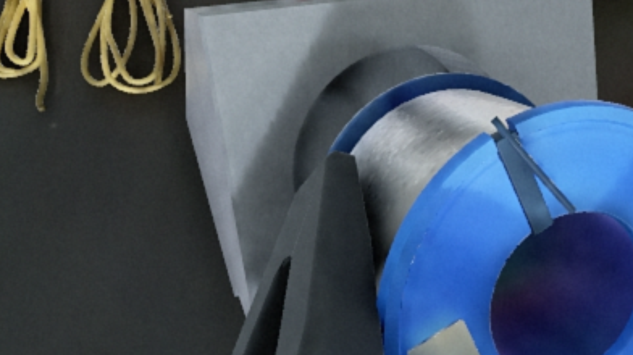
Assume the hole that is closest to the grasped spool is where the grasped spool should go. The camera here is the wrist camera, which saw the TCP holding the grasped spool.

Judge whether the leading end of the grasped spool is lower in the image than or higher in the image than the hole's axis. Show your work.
Leading end at [446, 206], hole at [414, 164]
Gap along the axis ≈ 24.0 mm
Pushed straight in, it lands at [401, 175]
Its miss has a component of 9.3 px toward the bottom of the picture
Scale that way ≈ 4.73 px/mm
Offset = 9.3 / 4.73 = 2.0 mm
Answer: lower
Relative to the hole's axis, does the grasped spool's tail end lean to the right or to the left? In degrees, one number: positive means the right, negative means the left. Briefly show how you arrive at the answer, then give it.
Leading end at [446, 206]
30 mm back along its center line: [529, 267]
If it were straight, that would be at [530, 265]
The difference has a component of 1.4 px to the left
At about 6.52 px/mm, that's 1.4 / 6.52 = 0.2 mm
Its tail end leans asin(0.2 / 30) = 0° that way
Answer: 0
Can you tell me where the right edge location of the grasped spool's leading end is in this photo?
[563, 191]
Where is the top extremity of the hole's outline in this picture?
[412, 44]
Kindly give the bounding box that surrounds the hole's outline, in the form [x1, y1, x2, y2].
[292, 45, 519, 278]
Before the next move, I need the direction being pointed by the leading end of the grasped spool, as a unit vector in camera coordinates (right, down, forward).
[-0.42, -0.18, 0.89]
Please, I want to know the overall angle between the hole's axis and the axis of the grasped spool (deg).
1
